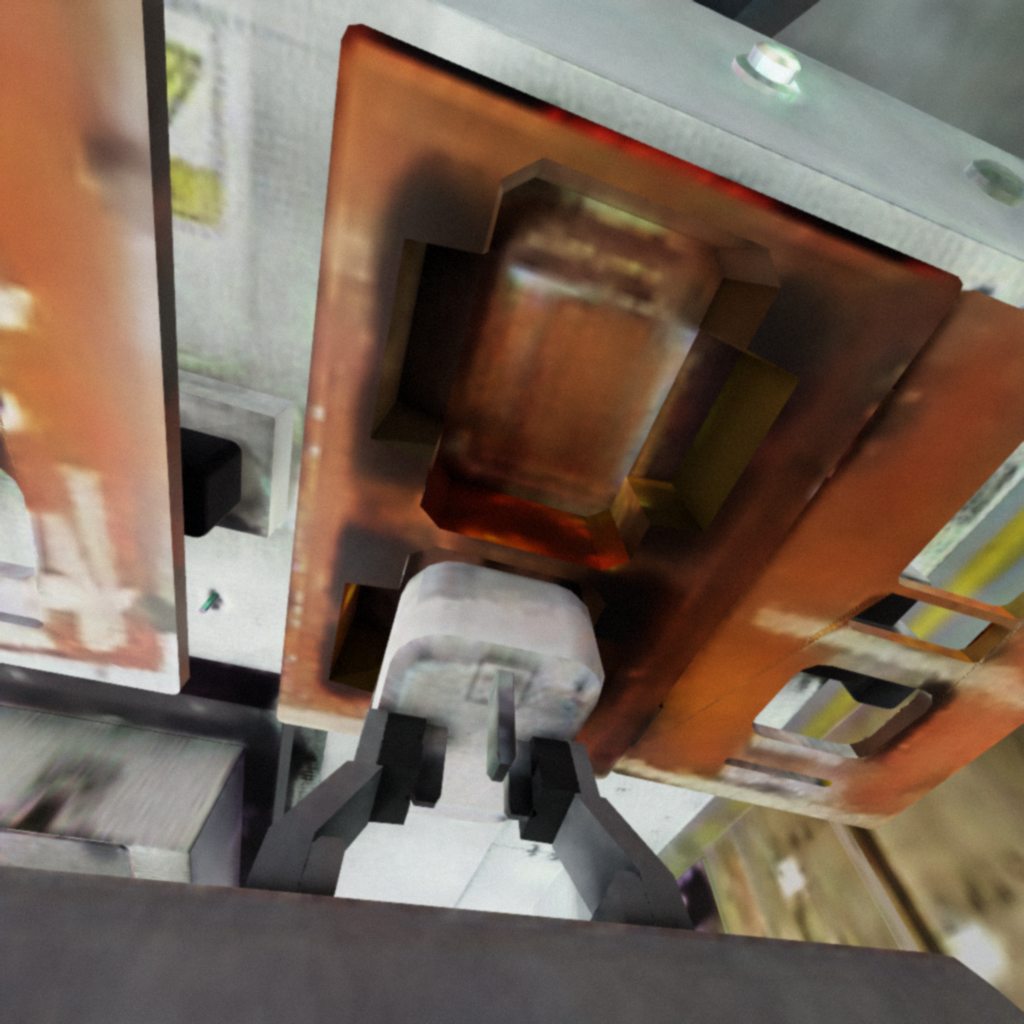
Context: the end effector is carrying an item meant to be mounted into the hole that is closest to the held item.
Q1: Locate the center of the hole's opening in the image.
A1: (476, 664)

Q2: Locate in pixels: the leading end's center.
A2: (475, 660)

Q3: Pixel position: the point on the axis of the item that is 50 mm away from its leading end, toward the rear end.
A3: (465, 828)

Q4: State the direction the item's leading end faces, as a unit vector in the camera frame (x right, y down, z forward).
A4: [-0.02, -0.50, 0.86]

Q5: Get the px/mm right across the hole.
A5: 3.0

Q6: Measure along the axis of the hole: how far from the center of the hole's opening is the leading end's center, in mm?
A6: 1.2 mm

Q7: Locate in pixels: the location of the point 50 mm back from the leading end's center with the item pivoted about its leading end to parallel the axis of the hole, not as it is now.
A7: (462, 828)

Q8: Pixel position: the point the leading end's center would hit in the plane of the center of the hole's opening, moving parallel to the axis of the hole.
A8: (475, 657)

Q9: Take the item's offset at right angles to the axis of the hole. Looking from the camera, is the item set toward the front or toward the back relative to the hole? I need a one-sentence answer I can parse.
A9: It is set toward the front.

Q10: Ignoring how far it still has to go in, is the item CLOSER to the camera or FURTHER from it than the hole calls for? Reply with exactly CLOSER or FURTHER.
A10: CLOSER

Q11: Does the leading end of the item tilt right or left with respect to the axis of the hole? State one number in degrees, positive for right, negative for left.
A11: -1
